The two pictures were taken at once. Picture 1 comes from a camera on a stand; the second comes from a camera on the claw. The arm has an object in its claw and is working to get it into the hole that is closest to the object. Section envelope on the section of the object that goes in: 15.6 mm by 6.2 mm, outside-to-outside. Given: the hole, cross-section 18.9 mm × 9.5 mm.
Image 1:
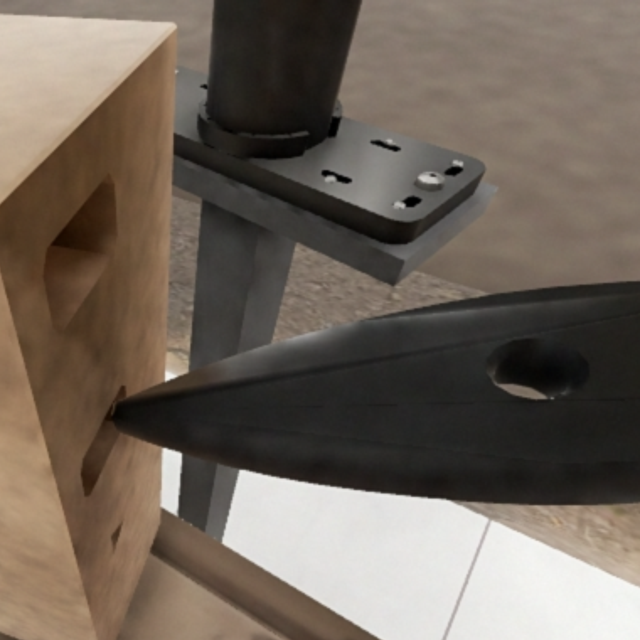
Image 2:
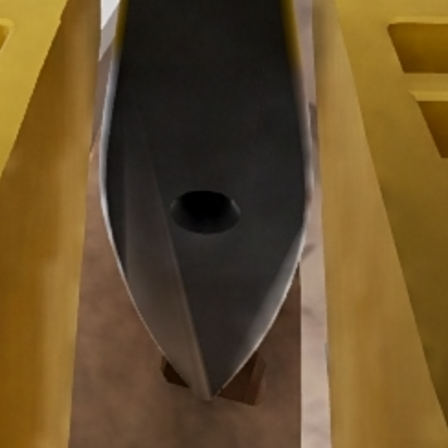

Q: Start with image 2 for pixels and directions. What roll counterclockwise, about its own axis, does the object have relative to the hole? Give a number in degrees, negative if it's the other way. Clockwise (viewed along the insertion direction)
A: +4

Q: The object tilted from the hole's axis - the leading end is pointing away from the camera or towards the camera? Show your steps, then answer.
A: Leading end at (206, 384)
50 mm back along its center line: (206, 196)
If it were straight, that would be at (276, 147)
The difference has a component of 60.3 px towards the camera
At about 4.96 px/mm, that's 60.3 / 4.96 = 12.2 mm
Its tail end leans asin(12.2 / 50) = 14° that way, so its leading end points away from the camera
So: away

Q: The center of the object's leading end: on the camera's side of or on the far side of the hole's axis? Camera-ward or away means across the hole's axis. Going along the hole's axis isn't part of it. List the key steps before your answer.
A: Image 2: leading end at (206, 384), hole at (214, 366)
Image 1: leading end at (115, 417), hole at (105, 439)
Let g be the gap along the axis, d the offset away from image 2's camera, and s the offset to the right in image 2
s ≈ -0.4 mm
In image 2 it looks -2.7 mm out along the axis: 0.62 g + 0.78 d = -2.7
In image 1 it looks 0.6 mm out along the axis: 0.96 g + 0.19 d - 0.21 s = 0.6
Solving: g = 1.5 mm, d = -4.6 mm
So: camera's side

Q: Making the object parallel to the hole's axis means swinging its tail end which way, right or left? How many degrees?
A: 9° right
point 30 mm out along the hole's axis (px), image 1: (297, 489)
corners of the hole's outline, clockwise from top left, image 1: (125, 378), (127, 418), (86, 503), (79, 466)
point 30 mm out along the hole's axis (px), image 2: (253, 233)
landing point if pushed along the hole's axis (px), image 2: (204, 391)
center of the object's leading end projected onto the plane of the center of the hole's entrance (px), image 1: (106, 414)
